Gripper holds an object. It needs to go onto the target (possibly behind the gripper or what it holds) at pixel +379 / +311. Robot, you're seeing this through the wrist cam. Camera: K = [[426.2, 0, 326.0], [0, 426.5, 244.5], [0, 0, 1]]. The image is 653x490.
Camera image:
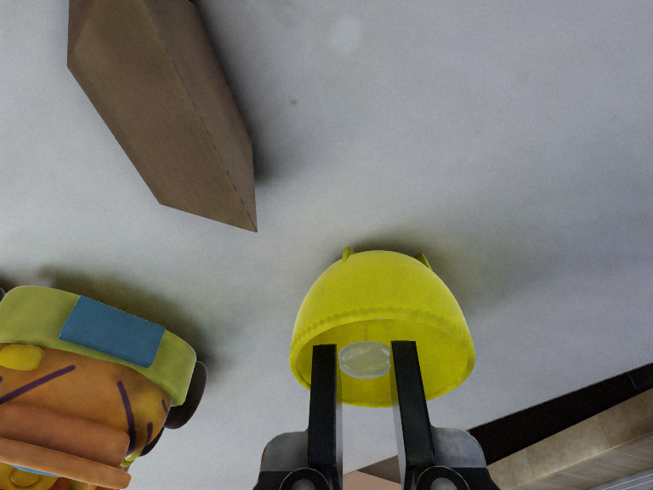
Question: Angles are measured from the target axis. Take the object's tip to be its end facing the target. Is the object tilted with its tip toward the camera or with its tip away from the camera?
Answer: It's tilted 6° with its tip toward the camera.
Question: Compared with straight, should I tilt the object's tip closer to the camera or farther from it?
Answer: Farther from the camera.
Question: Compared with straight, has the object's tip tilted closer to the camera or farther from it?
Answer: Closer to the camera.
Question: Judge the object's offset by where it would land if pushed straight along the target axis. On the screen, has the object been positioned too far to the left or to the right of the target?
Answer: It has been positioned too far to the left.
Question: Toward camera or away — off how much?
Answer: 4.2 mm toward the camera.
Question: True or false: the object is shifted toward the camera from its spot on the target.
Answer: True
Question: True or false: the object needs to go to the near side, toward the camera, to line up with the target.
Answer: False
